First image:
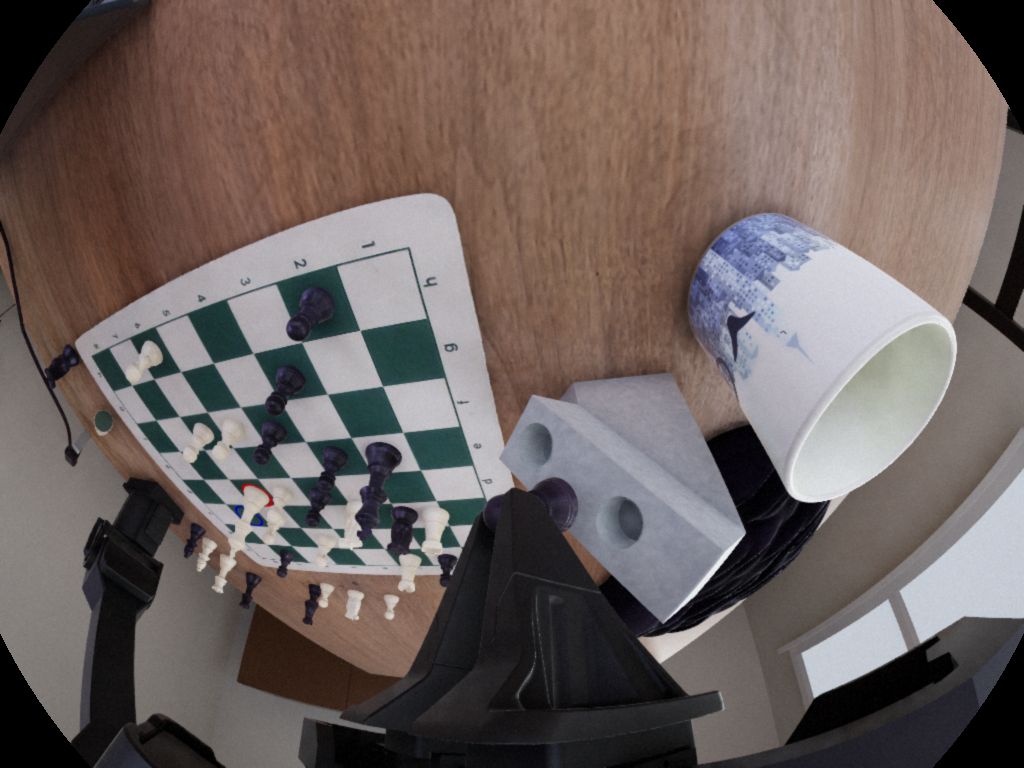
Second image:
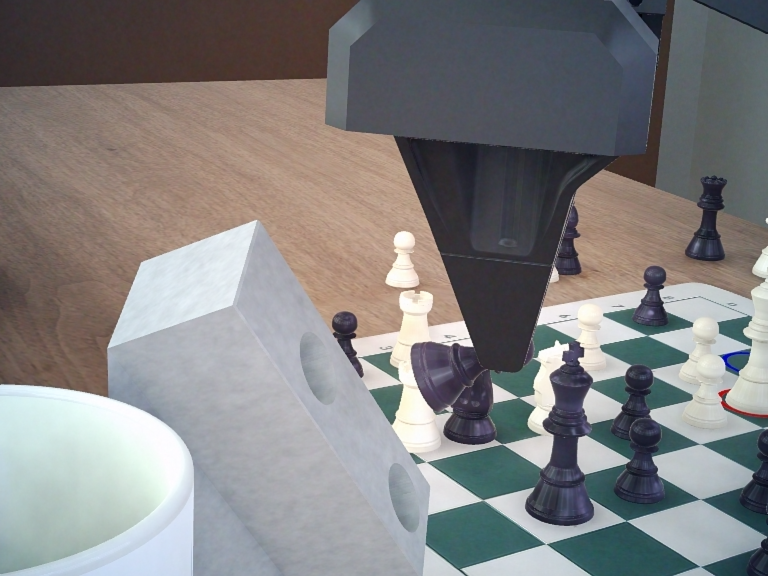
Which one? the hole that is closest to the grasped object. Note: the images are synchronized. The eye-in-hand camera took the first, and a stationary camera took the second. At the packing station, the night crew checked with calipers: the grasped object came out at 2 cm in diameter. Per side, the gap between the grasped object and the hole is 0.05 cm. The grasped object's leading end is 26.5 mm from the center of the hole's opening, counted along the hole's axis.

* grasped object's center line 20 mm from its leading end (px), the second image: (493, 353)
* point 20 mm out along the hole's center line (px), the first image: (590, 529)
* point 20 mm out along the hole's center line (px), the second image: (383, 347)
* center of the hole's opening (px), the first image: (618, 522)
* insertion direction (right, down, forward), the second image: [-0.89, 0.30, 0.33]
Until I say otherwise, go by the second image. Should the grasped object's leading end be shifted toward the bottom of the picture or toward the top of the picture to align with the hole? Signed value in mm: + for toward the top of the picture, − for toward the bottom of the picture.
11.3
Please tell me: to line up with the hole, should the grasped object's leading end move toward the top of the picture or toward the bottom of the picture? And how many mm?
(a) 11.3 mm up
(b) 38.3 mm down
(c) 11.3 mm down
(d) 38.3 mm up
a
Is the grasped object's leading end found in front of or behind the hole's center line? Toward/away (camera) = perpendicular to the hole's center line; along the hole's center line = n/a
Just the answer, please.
behind
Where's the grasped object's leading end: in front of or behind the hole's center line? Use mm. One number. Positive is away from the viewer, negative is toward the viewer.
8.0
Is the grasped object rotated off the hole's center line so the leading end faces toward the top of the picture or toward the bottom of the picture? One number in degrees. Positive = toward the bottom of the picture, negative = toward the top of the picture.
3
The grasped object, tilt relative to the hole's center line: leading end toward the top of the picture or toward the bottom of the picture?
down
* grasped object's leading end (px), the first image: (554, 505)
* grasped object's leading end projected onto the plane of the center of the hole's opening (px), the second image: (341, 403)
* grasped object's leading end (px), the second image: (426, 377)
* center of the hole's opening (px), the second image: (318, 368)
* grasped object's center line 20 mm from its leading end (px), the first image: (515, 512)
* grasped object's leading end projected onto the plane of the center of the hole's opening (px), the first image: (595, 500)
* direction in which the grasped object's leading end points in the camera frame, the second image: [-0.88, 0.35, 0.33]
